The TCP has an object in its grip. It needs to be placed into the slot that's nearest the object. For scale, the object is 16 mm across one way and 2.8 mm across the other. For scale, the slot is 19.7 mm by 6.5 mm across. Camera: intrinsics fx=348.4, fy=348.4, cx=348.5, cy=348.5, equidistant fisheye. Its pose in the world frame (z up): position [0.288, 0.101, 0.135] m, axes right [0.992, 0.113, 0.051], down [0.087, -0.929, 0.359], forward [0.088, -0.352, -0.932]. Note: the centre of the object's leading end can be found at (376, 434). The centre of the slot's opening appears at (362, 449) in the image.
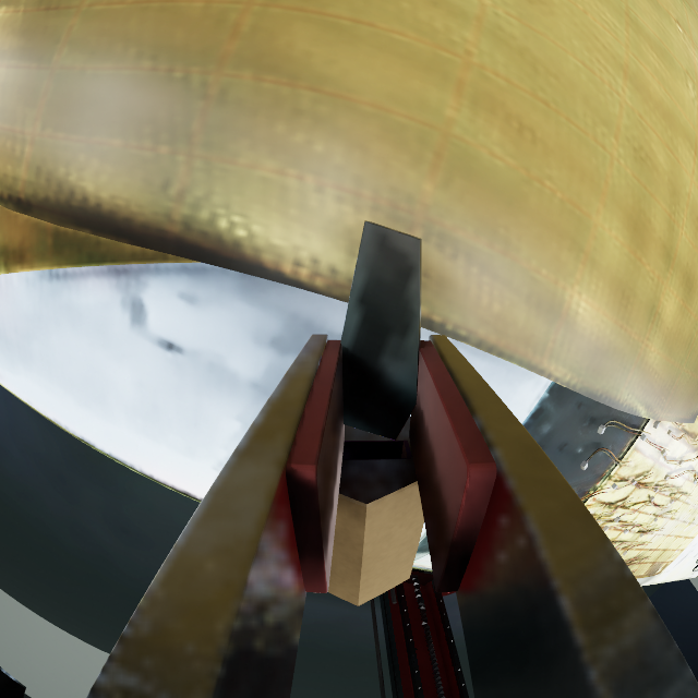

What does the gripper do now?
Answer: Roll the object 17° counterclockwise, as seen from its back end. Shift the object 2.9 mm left. Then guide it straight in.

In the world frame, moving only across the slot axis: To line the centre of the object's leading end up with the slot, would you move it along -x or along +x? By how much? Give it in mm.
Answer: 2.8 mm -x

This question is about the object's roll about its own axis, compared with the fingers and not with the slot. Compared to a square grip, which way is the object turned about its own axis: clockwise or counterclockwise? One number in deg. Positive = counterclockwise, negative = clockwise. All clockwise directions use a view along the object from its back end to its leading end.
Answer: -14

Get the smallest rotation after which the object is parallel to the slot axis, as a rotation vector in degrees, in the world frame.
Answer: [0, 0, 0]

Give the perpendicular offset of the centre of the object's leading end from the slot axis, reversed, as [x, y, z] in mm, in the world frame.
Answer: [-2.8, -0.3, -0.5]

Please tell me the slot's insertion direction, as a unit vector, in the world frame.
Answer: [0.09, -1.00, 0.00]

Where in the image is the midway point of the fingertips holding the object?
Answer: (378, 390)

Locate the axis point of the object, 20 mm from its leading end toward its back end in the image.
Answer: (382, 347)

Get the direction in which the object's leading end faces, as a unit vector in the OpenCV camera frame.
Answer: [-0.02, 0.94, 0.35]

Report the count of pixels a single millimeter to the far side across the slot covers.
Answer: 2.7

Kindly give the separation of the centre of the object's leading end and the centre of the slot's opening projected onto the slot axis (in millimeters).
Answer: 4.5

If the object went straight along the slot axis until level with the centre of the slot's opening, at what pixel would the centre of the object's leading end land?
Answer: (375, 450)

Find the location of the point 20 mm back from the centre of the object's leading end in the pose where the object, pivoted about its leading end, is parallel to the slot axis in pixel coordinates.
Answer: (382, 347)
